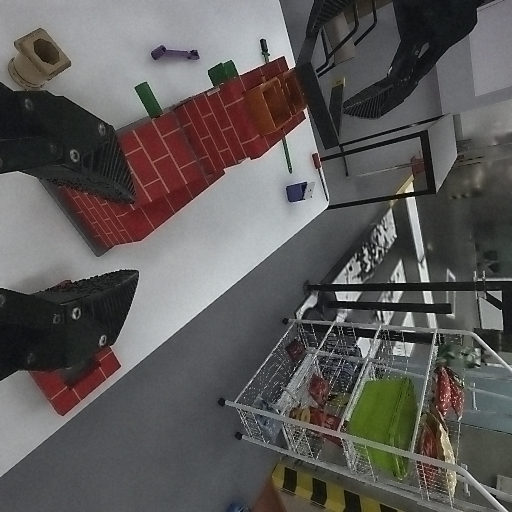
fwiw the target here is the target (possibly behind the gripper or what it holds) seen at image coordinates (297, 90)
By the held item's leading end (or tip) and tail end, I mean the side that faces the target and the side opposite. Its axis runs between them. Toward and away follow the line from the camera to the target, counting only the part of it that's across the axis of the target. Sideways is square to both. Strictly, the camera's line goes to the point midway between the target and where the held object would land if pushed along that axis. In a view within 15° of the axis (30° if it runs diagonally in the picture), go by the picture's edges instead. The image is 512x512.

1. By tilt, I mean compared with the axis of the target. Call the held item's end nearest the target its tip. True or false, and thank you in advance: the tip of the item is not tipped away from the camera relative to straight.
True
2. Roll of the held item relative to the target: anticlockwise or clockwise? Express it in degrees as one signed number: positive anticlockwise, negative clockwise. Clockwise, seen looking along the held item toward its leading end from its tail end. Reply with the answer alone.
13
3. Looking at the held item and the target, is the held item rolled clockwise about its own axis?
no
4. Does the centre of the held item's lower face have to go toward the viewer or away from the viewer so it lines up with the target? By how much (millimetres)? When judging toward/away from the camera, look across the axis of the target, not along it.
Hard to tell from this view: somewhere between 8.0 mm toward and 2.0 mm away. A closer look or another angle would help.
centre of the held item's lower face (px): [318, 78]
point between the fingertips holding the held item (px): [306, 86]
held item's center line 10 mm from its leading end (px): [327, 73]
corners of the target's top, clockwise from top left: [281, 73], [298, 64], [311, 104], [296, 115]
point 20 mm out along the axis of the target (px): [314, 82]
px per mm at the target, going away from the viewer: 0.4
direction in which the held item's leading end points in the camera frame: [-0.87, 0.17, 0.47]
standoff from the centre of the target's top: 25.7 mm
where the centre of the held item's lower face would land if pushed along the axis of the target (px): [296, 87]
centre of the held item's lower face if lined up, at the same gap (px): [319, 80]
